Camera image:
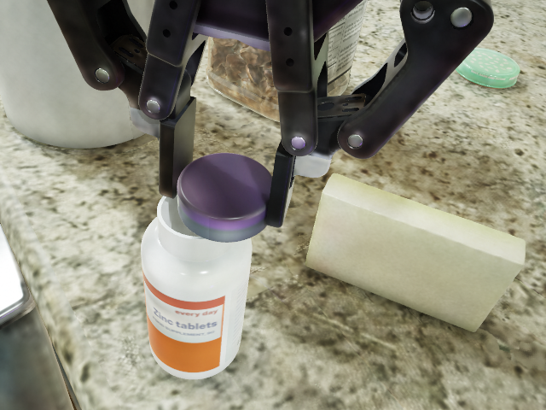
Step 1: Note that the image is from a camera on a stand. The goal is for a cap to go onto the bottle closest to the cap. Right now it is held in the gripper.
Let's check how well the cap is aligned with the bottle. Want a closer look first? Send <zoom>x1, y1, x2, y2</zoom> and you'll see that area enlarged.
<zoom>120, 130, 340, 350</zoom>
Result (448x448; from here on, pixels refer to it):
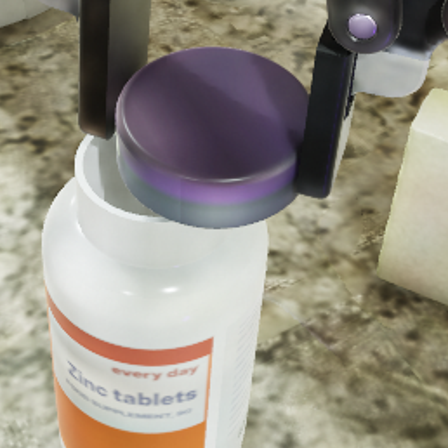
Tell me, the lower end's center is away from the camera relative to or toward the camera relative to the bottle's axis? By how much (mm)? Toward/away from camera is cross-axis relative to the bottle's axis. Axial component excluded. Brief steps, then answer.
Lower end at x=215, y=156, bottle at x=158, y=162
Gap along the axis ≈ 4.7 mm
Pushed straight on, it lands at x=213, y=172
Its miss has a component of 7.9 px toward the camera
Scale that way ≈ 3.35 px/mm
Offset = 7.9 / 3.35 = 2.4 mm
Answer: toward, 2.4 mm
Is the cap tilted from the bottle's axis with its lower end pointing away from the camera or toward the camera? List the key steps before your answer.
Lower end at x=215, y=156
10 mm back along its center line: x=216, y=121
If it were straight, that would be at x=217, y=120
The difference has a component of 1.5 px toward the camera
At about 3.35 px/mm, that's 1.5 / 3.35 = 0.4 mm
Its back end leans asin(0.4 / 10) = 2° that way, so its lower end points away from the camera
Answer: away
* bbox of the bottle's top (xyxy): [74, 108, 239, 222]
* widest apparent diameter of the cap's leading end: 193 px
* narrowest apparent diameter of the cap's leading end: 139 px
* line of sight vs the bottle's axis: 46 degrees
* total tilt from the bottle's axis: 3 degrees
